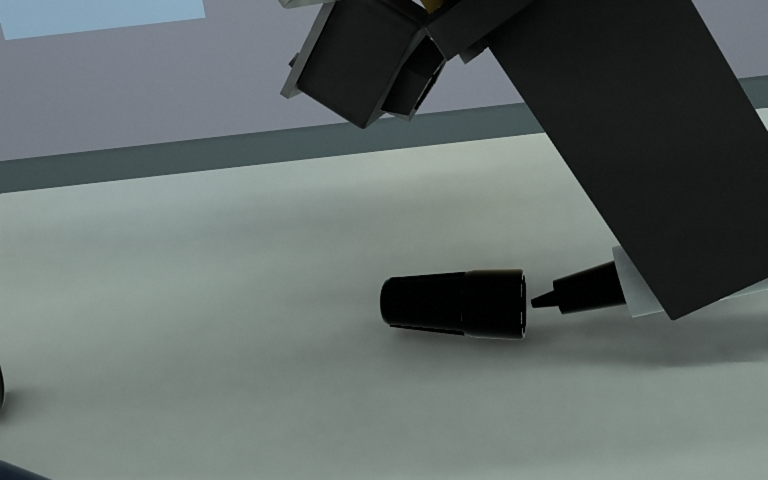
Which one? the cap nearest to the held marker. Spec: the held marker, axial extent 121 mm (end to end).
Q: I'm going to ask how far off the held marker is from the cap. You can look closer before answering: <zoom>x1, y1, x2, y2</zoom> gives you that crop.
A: <zoom>510, 220, 660, 370</zoom>
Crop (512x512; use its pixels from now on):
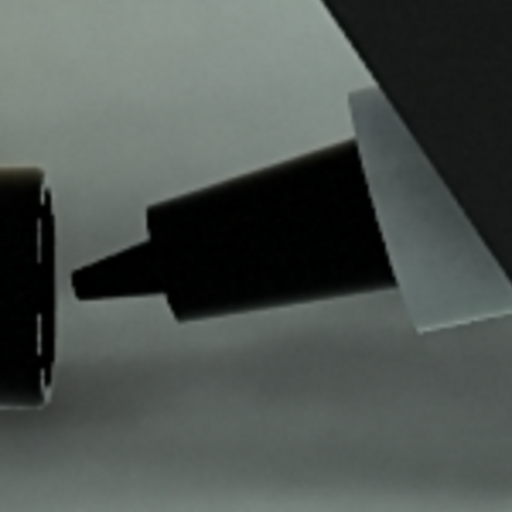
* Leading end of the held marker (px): (75, 286)
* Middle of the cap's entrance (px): (47, 287)
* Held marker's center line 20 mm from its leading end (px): (384, 211)
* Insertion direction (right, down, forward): [-0.96, 0.01, 0.27]
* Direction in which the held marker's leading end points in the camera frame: [-0.89, 0.27, 0.36]
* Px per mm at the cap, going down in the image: 15.2
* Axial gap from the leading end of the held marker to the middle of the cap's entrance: 1.9 mm
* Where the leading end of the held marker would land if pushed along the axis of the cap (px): (46, 286)
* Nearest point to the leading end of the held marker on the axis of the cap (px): (76, 287)
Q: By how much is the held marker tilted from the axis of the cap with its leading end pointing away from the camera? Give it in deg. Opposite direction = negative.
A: 7
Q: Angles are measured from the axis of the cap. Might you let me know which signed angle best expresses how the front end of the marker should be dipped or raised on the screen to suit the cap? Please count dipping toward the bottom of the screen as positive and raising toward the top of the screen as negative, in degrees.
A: -15°
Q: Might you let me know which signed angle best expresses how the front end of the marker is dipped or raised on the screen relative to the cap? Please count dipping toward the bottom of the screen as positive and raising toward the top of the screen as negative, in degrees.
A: +15°
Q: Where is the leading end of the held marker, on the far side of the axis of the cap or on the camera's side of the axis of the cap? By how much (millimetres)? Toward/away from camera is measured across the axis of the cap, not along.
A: Can't tell exactly from this view: somewhere between 6.0 mm to the camera's side and 6.0 mm to the far side. I'd look again from closer, or from another side.
